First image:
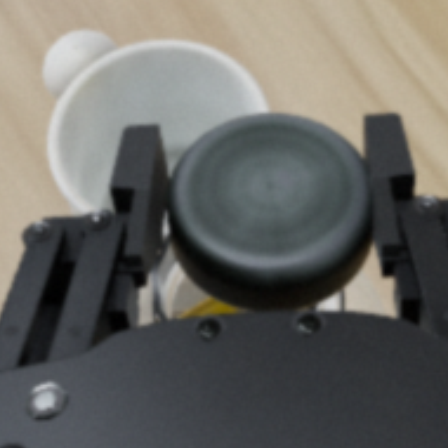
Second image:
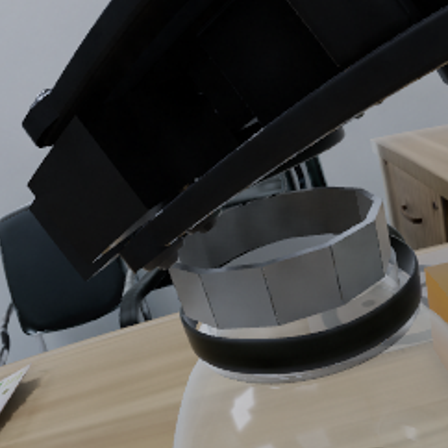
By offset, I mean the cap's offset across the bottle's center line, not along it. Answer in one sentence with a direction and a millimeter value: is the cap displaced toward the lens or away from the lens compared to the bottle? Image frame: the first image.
It is displaced 8.8 mm away from the lens.
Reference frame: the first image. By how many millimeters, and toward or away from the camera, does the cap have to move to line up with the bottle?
8.8 mm toward the camera.
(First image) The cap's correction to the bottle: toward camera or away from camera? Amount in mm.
Toward camera, 8.8 mm.
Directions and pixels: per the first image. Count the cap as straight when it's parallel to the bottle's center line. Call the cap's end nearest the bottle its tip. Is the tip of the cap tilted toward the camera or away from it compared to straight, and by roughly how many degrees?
Toward the camera, 10°
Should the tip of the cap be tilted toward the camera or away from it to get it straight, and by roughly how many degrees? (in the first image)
Away from the camera, 10°
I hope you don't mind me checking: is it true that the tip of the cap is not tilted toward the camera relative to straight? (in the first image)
No
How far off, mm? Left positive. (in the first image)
-7.9 mm
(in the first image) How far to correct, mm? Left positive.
7.9 mm
